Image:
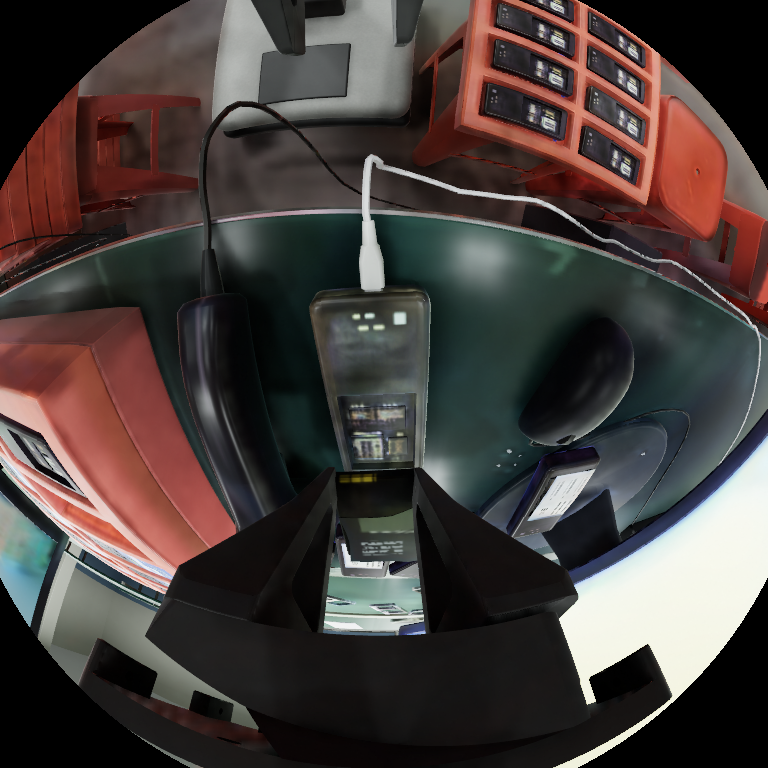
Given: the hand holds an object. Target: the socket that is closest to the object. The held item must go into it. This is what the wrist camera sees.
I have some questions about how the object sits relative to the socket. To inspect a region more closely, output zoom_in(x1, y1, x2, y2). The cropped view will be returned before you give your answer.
zoom_in(260, 350, 500, 590)
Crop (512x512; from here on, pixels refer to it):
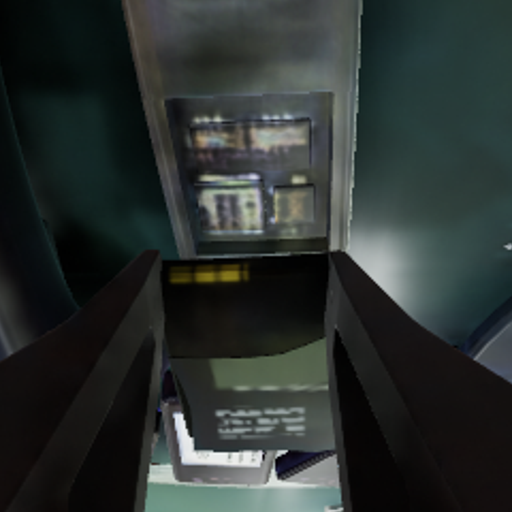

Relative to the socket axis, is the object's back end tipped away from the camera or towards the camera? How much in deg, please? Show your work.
If it were straight, the object would be seen about 62° from end-on
It's seen about 48° from end-on
Its back end leans 62 - 48 = 14° towards the camera, so its leading end points away from the camera
Final answer: 14 degrees towards

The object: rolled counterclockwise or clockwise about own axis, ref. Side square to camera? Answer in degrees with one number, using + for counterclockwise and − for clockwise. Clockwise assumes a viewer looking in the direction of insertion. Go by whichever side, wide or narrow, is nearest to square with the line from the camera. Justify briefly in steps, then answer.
Across its leading end, its midline runs from (172, 351) to (332, 344)
Square to the camera, that would run from (172, 347) to (332, 349)
So it's rolled about 5° counterclockwise
Final answer: 5

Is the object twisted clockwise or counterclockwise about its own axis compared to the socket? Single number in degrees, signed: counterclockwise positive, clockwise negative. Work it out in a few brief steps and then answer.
Across its leading end, its midline runs from (172, 351) to (332, 344)
Matched to the socket, that would run from (172, 350) to (332, 345)
So it's rolled about 0°
Final answer: 0

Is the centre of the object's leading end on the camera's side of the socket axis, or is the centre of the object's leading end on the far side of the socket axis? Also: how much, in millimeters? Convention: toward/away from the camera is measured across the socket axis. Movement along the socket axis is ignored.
9.7 mm to the far side

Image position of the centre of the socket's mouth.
(256, 185)

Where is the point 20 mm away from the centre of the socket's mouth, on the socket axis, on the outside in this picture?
(256, 251)

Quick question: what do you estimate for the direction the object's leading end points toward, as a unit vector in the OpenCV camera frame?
[-0.01, -0.38, 0.92]

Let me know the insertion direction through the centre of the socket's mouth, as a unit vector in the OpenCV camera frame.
[-0.01, -0.60, 0.80]

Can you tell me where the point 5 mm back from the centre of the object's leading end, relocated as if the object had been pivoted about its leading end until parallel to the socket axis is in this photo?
(252, 370)

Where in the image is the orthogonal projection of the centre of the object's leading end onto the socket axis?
(255, 327)

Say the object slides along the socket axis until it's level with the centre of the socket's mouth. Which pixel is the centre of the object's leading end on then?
(253, 211)
